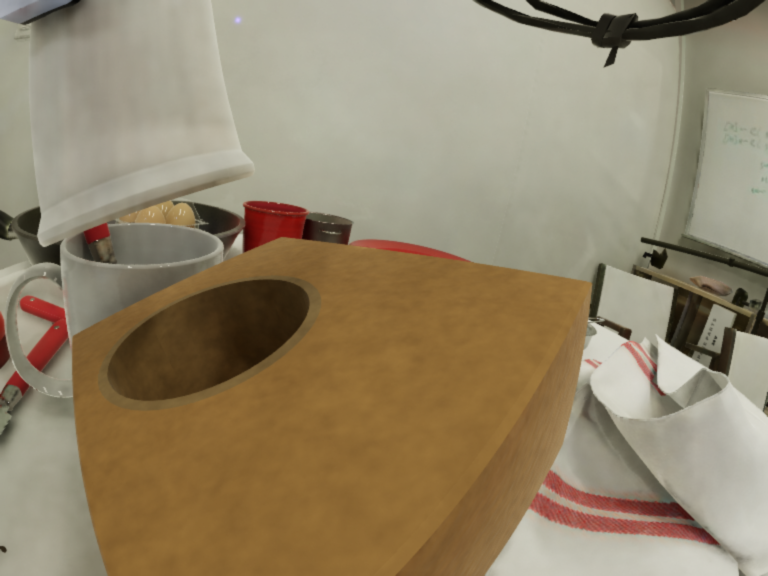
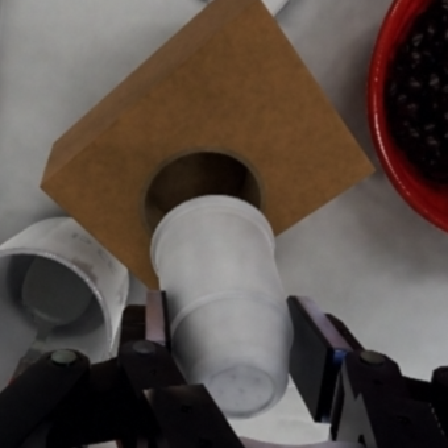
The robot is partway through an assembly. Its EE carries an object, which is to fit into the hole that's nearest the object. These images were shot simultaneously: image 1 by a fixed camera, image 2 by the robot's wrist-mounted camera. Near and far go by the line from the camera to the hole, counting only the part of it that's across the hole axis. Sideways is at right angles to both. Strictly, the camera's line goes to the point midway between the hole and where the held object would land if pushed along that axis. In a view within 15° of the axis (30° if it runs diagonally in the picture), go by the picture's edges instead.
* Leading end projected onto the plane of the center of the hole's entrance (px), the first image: (190, 330)
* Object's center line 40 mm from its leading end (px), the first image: (120, 24)
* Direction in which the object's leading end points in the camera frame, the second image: [0.02, -0.54, 0.84]
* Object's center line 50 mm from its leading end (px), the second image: (228, 336)
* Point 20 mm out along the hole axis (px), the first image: (172, 241)
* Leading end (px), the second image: (211, 248)
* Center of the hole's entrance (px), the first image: (203, 327)
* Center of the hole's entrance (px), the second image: (202, 206)

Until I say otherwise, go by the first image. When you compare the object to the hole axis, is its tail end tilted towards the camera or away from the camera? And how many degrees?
Away, 1°

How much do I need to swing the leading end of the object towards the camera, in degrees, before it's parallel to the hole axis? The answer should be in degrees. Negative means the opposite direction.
-1
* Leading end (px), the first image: (147, 206)

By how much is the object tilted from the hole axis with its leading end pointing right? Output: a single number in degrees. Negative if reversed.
-1

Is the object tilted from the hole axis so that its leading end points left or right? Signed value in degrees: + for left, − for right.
1
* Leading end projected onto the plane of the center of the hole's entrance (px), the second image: (202, 212)
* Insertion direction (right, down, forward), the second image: [-0.01, -0.55, 0.84]
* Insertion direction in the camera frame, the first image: [0.15, 0.90, 0.41]

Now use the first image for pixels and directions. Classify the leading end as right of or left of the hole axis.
Left

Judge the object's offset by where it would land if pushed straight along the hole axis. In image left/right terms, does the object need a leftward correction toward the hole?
No
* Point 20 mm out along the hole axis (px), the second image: (208, 230)
